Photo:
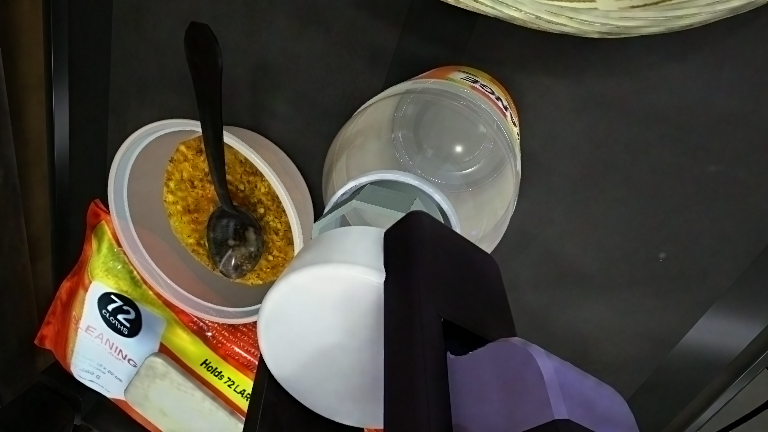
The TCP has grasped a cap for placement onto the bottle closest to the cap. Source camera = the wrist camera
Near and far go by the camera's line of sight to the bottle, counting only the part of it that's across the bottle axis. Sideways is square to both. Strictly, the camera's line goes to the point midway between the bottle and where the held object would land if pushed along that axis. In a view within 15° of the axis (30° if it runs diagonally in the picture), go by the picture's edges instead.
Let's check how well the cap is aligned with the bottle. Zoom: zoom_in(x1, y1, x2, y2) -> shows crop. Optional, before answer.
zoom_in(220, 162, 490, 432)
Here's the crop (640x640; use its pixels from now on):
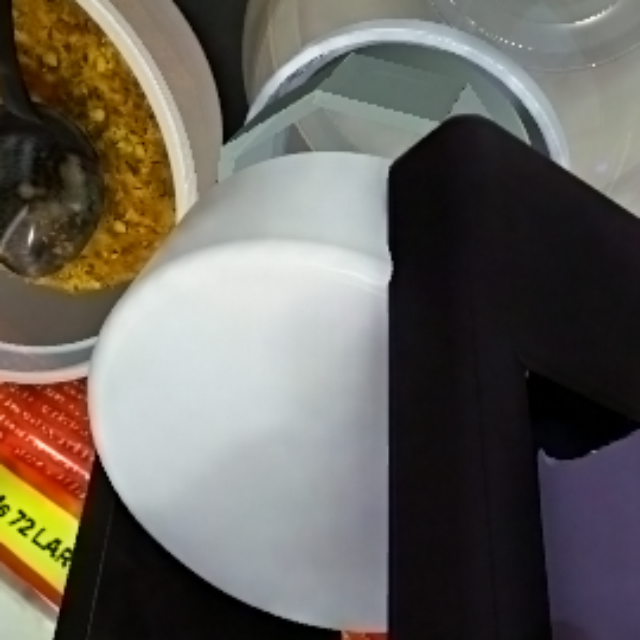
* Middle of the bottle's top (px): (353, 245)
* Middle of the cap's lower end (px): (357, 340)
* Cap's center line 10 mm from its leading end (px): (321, 423)
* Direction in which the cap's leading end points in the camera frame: [0.23, -0.41, 0.88]
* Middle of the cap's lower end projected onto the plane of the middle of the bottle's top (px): (389, 281)
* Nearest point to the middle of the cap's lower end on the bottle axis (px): (318, 301)

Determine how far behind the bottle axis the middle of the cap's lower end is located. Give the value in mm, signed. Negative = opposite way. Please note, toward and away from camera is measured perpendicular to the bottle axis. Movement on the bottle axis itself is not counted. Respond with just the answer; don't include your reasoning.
1.4

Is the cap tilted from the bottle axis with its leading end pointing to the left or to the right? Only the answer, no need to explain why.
Left
